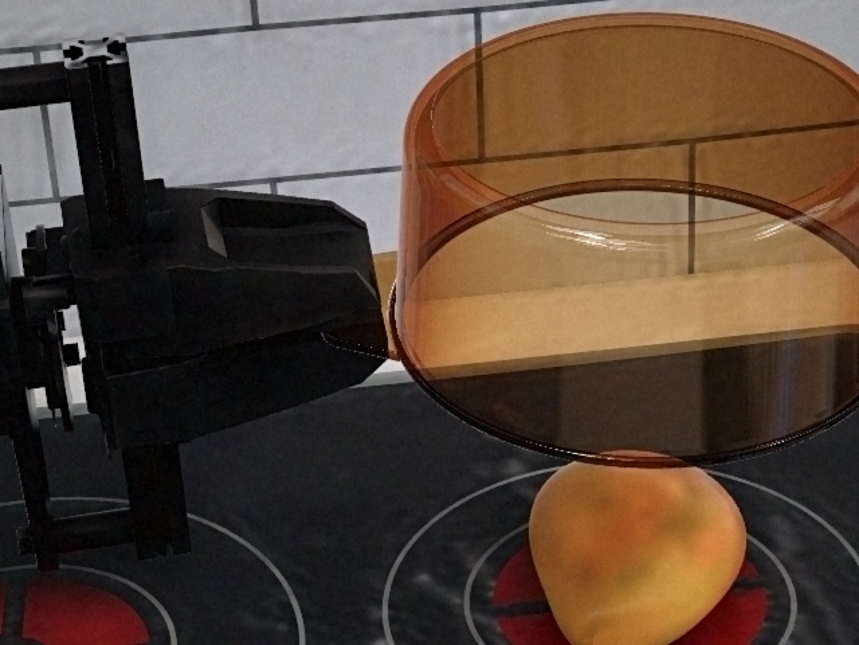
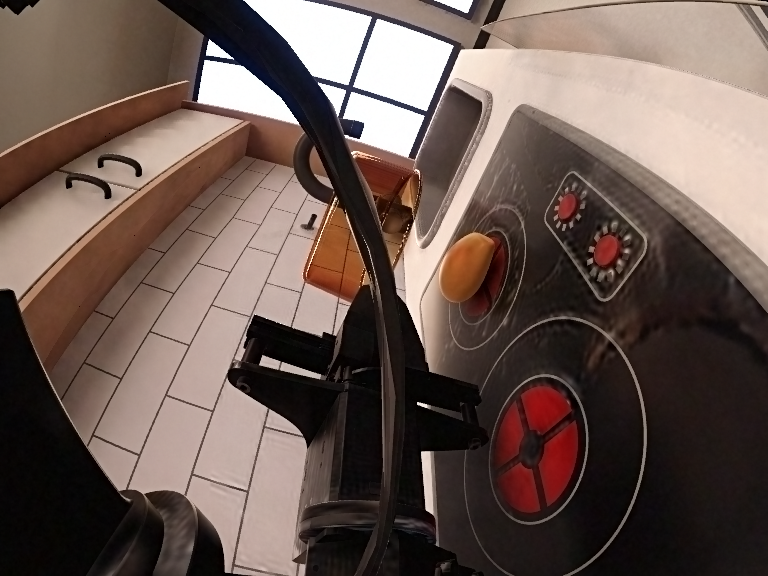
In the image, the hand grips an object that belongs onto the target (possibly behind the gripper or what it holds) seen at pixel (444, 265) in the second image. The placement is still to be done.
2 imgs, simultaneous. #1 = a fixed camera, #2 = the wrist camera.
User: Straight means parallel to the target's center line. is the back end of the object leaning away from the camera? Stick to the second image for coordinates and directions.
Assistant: no
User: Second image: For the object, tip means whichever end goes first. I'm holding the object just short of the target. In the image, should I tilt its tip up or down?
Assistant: Up
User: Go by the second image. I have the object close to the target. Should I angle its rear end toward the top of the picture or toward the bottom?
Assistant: Bottom
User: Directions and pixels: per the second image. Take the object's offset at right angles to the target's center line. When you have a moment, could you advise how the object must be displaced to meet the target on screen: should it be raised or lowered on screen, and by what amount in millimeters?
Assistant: Lowered, 4.7 mm
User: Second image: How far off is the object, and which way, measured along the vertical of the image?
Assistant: 4.7 mm toward the top
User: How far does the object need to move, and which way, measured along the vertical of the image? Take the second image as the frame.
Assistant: 4.7 mm toward the bottom
